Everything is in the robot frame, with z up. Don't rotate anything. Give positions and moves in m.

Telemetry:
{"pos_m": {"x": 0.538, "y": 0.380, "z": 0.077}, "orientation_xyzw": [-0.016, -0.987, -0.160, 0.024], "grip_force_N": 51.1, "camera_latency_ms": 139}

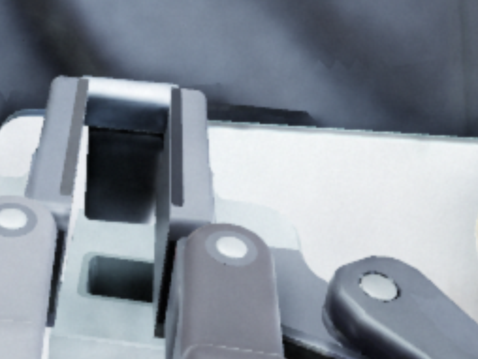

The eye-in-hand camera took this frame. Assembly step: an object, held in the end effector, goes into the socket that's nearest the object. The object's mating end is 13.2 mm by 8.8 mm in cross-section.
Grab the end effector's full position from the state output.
{"x": 0.538, "y": 0.380, "z": 0.077}
